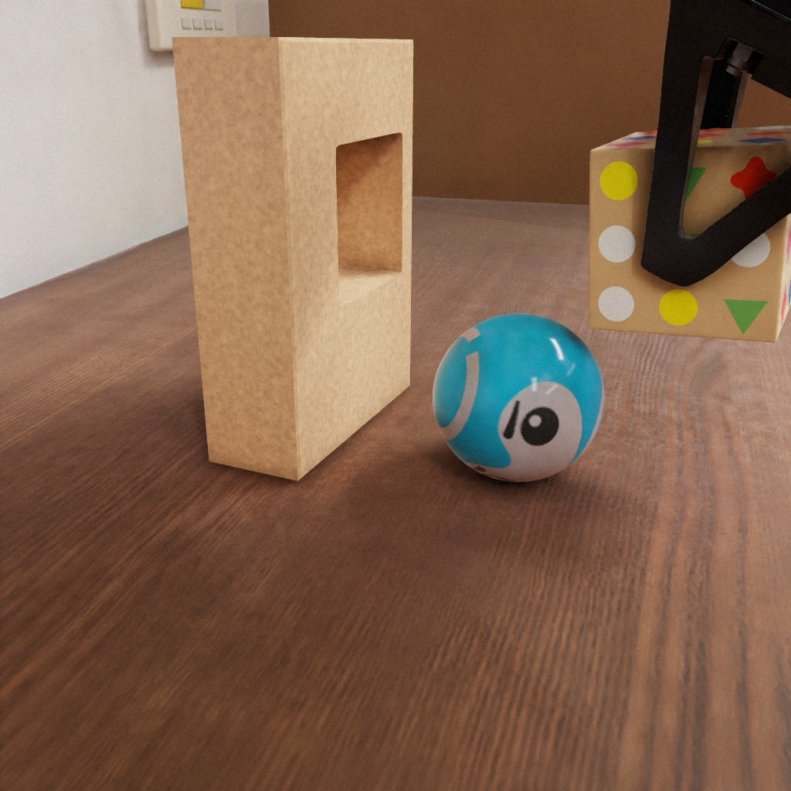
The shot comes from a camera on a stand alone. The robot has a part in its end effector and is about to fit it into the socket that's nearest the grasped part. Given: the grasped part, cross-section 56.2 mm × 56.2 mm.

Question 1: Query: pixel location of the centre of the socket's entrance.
[372, 216]
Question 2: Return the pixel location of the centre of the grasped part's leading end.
[610, 226]
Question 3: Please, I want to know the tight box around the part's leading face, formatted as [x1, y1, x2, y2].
[586, 131, 632, 329]
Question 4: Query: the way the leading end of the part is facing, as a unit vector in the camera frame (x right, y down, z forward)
[-0.88, -0.10, 0.47]
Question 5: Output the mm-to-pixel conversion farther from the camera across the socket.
1.1
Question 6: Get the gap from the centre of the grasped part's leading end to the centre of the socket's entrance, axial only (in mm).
89
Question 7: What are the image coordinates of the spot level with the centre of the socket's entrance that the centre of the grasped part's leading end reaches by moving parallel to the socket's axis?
[368, 206]
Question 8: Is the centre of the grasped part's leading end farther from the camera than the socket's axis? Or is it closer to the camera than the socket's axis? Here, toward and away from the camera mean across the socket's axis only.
closer
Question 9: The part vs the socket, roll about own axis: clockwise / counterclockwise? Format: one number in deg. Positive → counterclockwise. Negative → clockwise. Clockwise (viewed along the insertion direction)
+1
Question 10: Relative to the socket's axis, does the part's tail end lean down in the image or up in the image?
up
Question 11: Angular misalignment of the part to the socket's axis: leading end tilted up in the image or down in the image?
down
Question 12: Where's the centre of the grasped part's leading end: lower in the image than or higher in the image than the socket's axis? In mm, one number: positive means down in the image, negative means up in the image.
-3
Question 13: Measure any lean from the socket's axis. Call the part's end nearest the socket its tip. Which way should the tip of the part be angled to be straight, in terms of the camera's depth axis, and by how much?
Toward the camera, 5°
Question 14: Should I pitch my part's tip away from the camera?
No.
